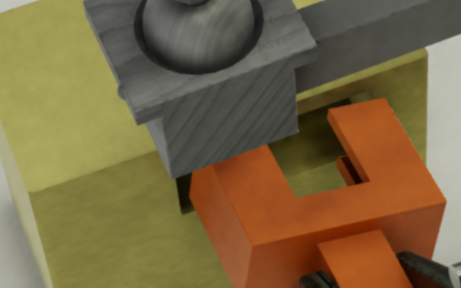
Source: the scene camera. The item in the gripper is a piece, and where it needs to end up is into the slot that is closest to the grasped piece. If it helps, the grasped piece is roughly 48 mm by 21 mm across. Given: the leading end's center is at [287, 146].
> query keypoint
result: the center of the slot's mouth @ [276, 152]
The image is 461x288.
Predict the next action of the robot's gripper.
Tilt the piece's tail end 5° away from the viewer, pivoting on its leading end. Roll it 12° anticlockwise, as seen from its tail end. Shift the piece 3.0 mm to the left and 9.4 mm away from the viewer. Then push it straight in.
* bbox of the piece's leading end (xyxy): [188, 96, 385, 197]
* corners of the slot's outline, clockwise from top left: [172, 158], [372, 89], [374, 147], [181, 215]
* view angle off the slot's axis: 57°
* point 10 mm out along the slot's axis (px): [291, 184]
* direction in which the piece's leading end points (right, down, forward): [-0.38, -0.68, 0.63]
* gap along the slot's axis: 6.0 mm
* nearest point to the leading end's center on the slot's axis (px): [285, 171]
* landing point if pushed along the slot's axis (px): [277, 127]
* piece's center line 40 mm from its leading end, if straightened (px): [352, 279]
